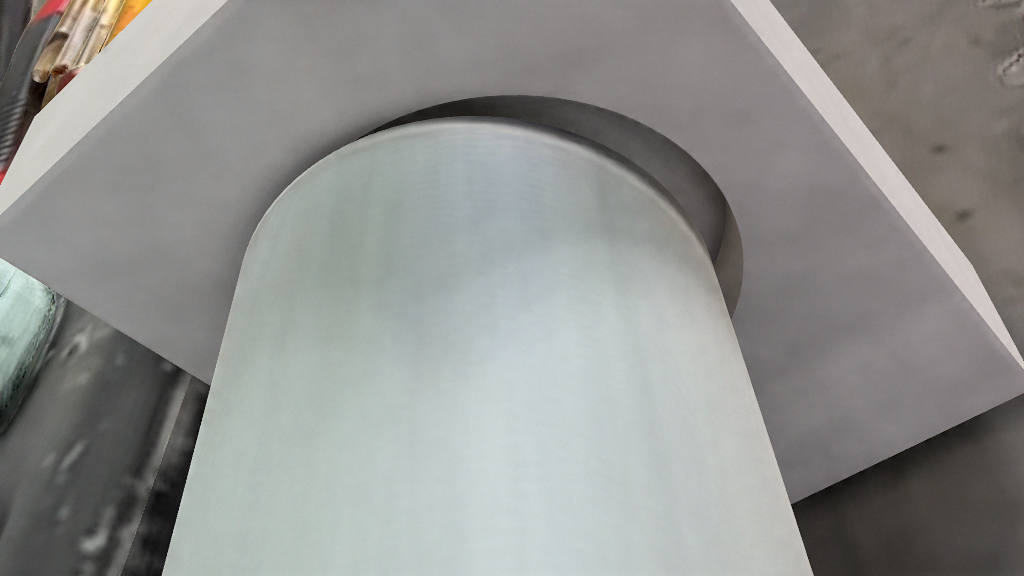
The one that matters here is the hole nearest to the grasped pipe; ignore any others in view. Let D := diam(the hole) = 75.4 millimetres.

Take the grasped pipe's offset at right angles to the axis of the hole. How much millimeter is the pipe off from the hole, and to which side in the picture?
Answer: 5.2 mm to the left
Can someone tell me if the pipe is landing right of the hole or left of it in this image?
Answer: It's landing left of it.
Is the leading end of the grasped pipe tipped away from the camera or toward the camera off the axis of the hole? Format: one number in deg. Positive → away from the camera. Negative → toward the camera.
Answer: +5
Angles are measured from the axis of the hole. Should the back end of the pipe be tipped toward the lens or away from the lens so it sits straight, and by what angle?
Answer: Away from the lens, 5°
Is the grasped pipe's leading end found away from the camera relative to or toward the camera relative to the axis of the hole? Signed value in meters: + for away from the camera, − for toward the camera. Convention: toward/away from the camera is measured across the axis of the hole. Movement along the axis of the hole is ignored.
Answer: -0.0004
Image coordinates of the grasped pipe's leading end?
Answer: (479, 323)
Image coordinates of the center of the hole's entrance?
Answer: (511, 293)
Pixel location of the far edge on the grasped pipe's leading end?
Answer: (489, 485)
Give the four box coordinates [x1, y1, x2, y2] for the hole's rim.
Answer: [276, 95, 742, 441]
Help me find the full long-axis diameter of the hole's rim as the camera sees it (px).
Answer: 468 px
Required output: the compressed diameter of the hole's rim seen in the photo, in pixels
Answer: 344 px
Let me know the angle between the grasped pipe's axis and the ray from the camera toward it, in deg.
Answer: 39°
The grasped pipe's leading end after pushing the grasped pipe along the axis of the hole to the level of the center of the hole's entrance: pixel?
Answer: (478, 293)
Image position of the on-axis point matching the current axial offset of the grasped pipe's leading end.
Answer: (512, 323)
